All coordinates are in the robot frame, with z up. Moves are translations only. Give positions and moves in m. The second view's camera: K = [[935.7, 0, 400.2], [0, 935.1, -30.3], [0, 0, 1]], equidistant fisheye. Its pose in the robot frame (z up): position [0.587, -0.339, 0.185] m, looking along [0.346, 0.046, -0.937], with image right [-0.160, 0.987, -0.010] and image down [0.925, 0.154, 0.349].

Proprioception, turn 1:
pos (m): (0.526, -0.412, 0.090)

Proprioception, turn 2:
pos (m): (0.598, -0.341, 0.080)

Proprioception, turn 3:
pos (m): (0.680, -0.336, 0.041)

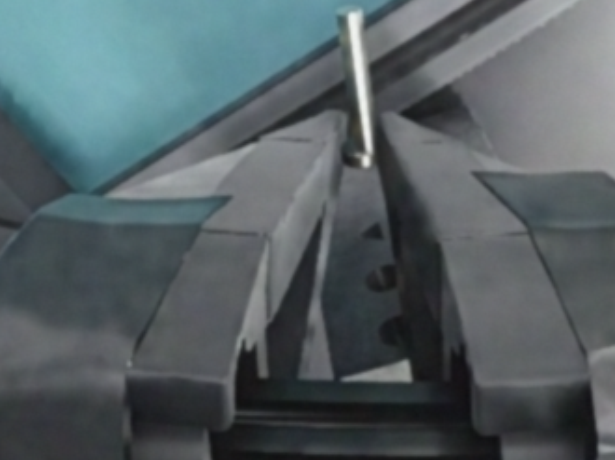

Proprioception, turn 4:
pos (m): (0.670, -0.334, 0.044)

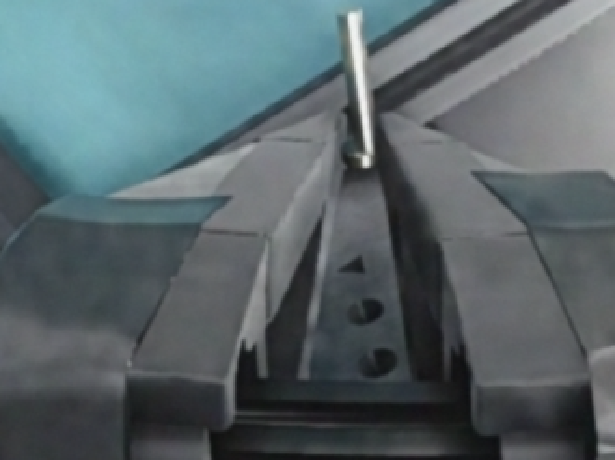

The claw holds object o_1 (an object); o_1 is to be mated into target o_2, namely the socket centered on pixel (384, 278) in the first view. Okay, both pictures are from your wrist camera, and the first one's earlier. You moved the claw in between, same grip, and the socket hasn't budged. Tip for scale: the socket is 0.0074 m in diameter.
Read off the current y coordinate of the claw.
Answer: -0.334
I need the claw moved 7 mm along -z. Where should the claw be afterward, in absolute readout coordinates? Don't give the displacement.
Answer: (0.670, -0.334, 0.037)
